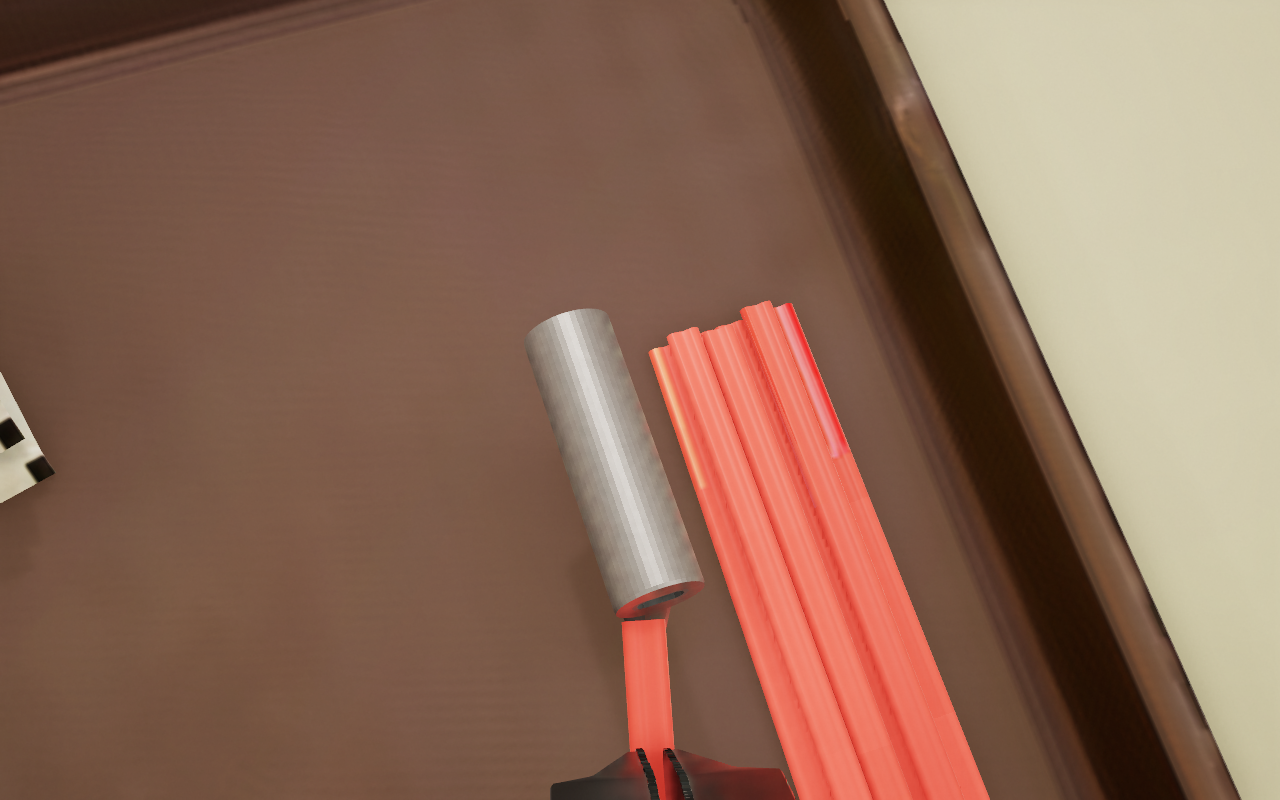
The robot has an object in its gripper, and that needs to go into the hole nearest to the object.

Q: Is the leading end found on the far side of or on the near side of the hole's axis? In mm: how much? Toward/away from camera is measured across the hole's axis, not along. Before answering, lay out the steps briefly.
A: Leading end at (643, 620), hole at (660, 599)
Gap along the axis ≈ 1.6 mm
Pushed straight in, it lands at (640, 611)
Its miss has a component of 3.9 px to the far side
Scale that way ≈ 1.47 px/mm
Offset = 3.9 / 1.47 = 2.7 mm
Answer: 2.7 mm to the far side
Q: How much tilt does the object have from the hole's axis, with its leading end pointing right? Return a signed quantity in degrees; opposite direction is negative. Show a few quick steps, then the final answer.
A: Leading end at (643, 620)
20 mm back along its center line: (652, 756)
If it were straight, that would be at (687, 748)
The difference has a component of 35.7 px left
At about 6.79 px/mm, that's 35.7 / 6.79 = 5.3 mm
Its tail end leans asin(5.3 / 20) = 15° that way, so its leading end points right
Answer: 15
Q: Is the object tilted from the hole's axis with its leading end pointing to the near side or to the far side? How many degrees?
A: 7 degrees to the near side
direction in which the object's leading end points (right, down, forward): [-0.07, -0.97, 0.22]
